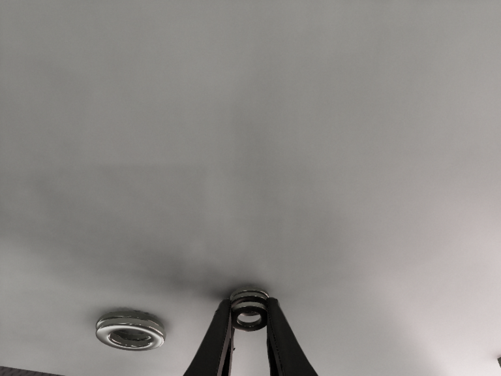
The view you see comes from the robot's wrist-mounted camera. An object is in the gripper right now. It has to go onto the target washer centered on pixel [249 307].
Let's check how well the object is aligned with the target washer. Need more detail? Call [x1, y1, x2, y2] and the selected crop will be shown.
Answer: [200, 270, 300, 370]
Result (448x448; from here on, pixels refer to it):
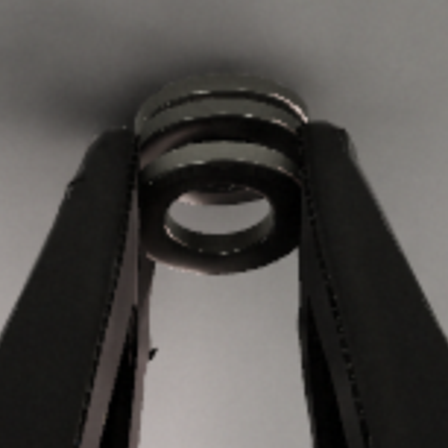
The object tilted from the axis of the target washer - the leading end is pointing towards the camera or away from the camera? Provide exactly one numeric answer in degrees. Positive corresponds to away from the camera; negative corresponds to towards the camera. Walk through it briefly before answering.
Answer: Leading end at x=219, y=201
10 mm back along its center line: x=221, y=313
If it were straight, that would be at x=221, y=319
The difference has a component of 5.4 px towards the camera
At about 4.46 px/mm, that's 5.4 / 4.46 = 1.2 mm
Its tail end leans asin(1.2 / 10) = 7° that way, so its leading end points away from the camera
So: +7
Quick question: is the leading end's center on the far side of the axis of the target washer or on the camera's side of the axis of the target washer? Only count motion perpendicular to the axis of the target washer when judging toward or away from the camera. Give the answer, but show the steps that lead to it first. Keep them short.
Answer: Leading end at x=219, y=201, target washer at x=221, y=165
Gap along the axis ≈ 4.4 mm
Pushed straight on, it lands at x=218, y=156
Its miss has a component of 9.0 px towards the camera
Scale that way ≈ 4.73 px/mm
Offset = 9.0 / 4.73 = 1.9 mm
So: Camera's side
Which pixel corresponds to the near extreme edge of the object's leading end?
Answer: x=217, y=140
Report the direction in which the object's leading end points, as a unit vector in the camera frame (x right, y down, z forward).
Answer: [-0.03, -0.42, 0.90]
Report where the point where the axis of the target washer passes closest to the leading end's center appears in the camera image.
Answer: x=222, y=210
